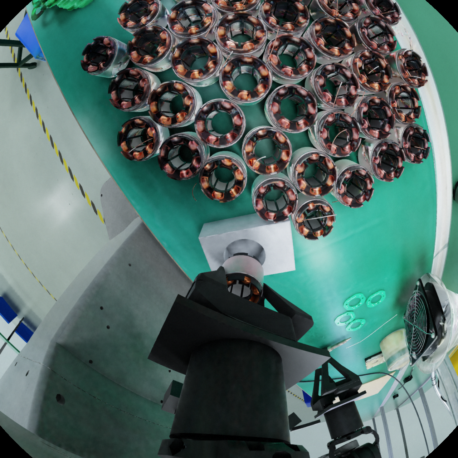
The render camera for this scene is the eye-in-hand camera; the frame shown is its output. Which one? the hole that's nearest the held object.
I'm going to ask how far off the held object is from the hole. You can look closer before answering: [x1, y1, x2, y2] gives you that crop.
[190, 210, 290, 310]
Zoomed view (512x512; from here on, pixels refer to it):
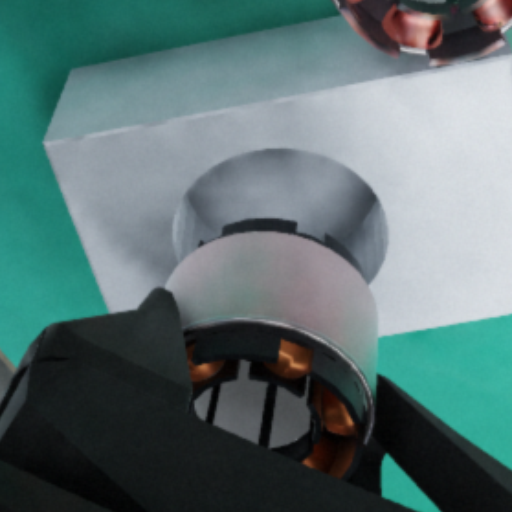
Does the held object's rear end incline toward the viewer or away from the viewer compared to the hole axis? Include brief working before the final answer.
Leading end at [272, 298]
30 mm back along its center line: [256, 396]
If it were straight, that would be at [268, 400]
The difference has a component of 3.3 px toward the viewer
At about 3.73 px/mm, that's 3.3 / 3.73 = 0.9 mm
Its rear end leans asin(0.9 / 30) = 2° that way, so its leading end points away from the viewer
Final answer: toward
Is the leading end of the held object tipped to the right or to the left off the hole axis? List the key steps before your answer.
Leading end at [272, 298]
30 mm back along its center line: [256, 396]
If it were straight, that would be at [268, 400]
The difference has a component of 11.9 px to the left
At about 5.37 px/mm, that's 11.9 / 5.37 = 2.2 mm
Its rear end leans asin(2.2 / 30) = 4° that way, so its leading end points to the right
Final answer: right
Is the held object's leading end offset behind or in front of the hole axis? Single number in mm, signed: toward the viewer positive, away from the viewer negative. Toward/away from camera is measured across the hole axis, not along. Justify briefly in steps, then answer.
Leading end at [272, 298], hole at [280, 240]
Gap along the axis ≈ 12.4 mm
Pushed straight in, it lands at [273, 262]
Its miss has a component of 22.3 px away from the viewer
Scale that way ≈ 3.67 px/mm
Offset = 22.3 / 3.67 = 6.1 mm
Final answer: -6.1
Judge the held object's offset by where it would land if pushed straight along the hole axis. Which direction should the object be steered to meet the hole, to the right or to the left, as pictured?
It should be steered to the right.
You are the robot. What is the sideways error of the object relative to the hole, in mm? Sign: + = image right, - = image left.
-1.3 mm
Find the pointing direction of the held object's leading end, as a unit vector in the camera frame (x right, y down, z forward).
[0.15, -0.46, 0.88]
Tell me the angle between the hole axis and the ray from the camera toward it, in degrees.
37°
